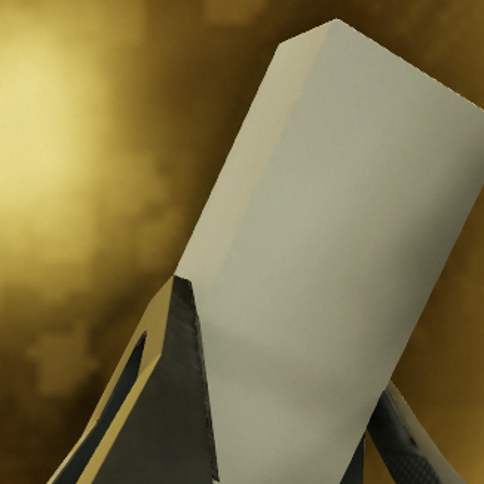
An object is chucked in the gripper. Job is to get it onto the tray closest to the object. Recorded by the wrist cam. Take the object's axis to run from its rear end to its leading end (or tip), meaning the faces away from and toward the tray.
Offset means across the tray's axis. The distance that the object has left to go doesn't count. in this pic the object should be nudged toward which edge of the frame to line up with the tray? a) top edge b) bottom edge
a
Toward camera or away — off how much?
15.5 mm away from the camera.
